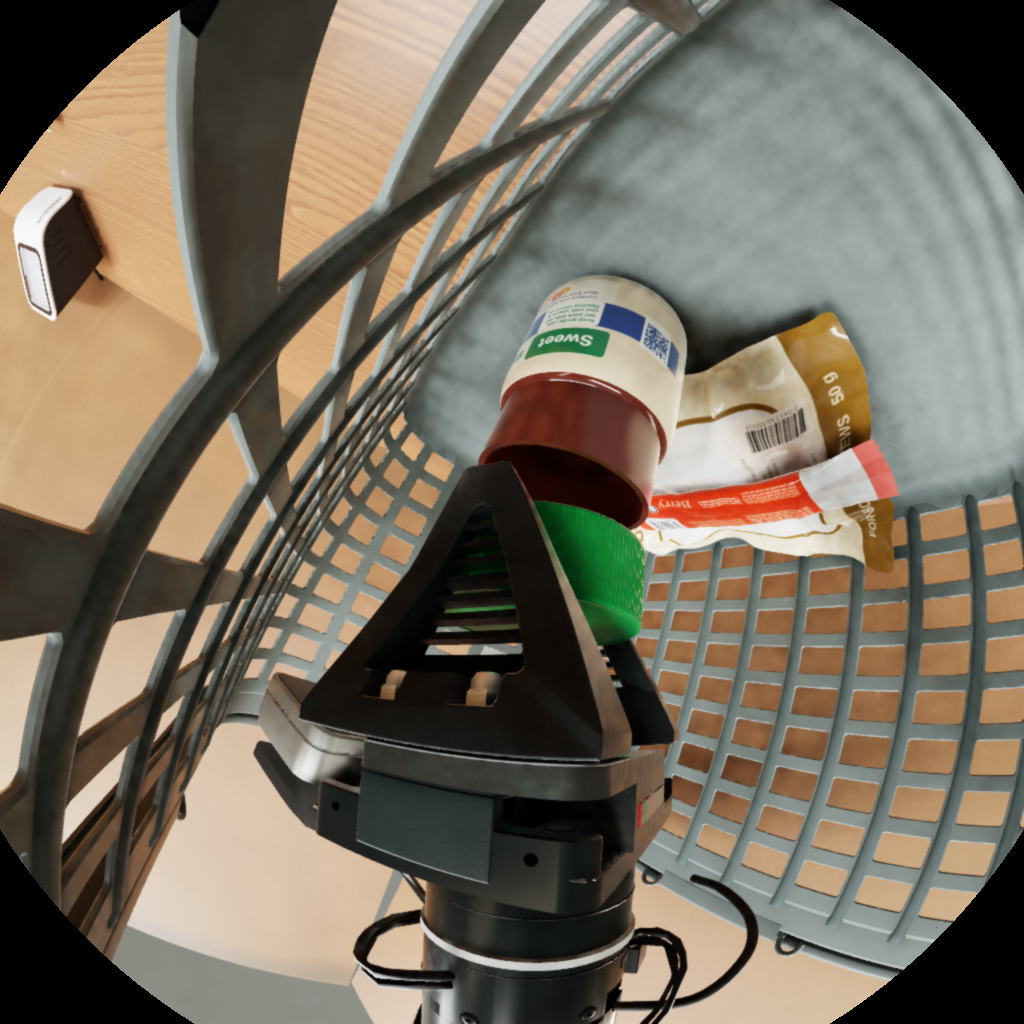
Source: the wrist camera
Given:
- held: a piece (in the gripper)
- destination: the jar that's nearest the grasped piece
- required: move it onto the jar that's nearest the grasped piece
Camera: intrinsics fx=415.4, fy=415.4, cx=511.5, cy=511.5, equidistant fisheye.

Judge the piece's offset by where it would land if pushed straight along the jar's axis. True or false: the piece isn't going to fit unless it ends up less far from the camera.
True
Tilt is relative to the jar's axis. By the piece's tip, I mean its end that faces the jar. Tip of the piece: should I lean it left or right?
Right.
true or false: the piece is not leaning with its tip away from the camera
false
